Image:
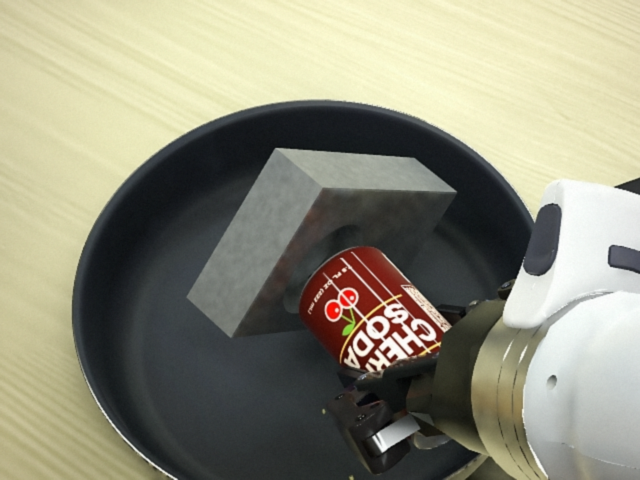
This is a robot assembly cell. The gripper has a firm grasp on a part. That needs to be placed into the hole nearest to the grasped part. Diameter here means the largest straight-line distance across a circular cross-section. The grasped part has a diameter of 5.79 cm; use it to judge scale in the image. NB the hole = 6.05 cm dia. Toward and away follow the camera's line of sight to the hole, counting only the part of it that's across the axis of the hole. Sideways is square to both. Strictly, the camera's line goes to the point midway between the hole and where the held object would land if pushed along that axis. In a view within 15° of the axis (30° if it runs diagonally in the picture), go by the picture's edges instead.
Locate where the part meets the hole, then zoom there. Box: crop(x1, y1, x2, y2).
crop(250, 160, 500, 410)
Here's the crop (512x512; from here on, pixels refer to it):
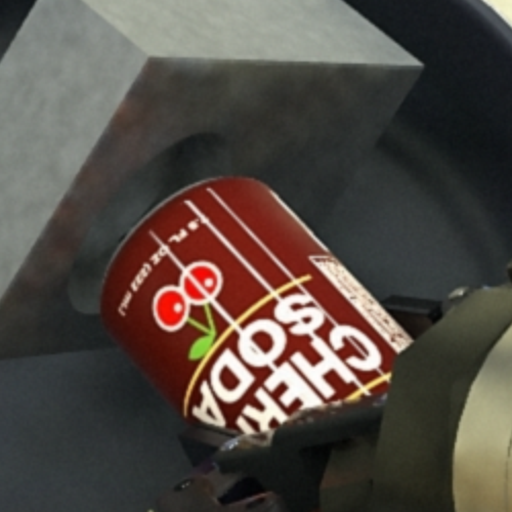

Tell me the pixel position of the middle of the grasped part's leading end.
(176, 248)

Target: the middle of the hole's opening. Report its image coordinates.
(151, 224)

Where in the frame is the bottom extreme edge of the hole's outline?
(77, 310)

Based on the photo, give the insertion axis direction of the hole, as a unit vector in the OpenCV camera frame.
[-0.69, -0.59, 0.41]

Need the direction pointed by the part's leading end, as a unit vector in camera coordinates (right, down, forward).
[-0.58, -0.64, 0.51]

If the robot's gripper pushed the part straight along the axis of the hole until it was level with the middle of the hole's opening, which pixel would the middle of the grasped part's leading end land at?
(153, 227)

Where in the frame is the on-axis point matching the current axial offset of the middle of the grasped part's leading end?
(175, 244)

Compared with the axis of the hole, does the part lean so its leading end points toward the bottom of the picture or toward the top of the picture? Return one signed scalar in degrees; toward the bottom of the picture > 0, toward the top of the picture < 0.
-6

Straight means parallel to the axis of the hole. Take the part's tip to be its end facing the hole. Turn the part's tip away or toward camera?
toward

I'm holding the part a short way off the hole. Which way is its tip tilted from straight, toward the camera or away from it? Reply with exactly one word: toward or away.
away
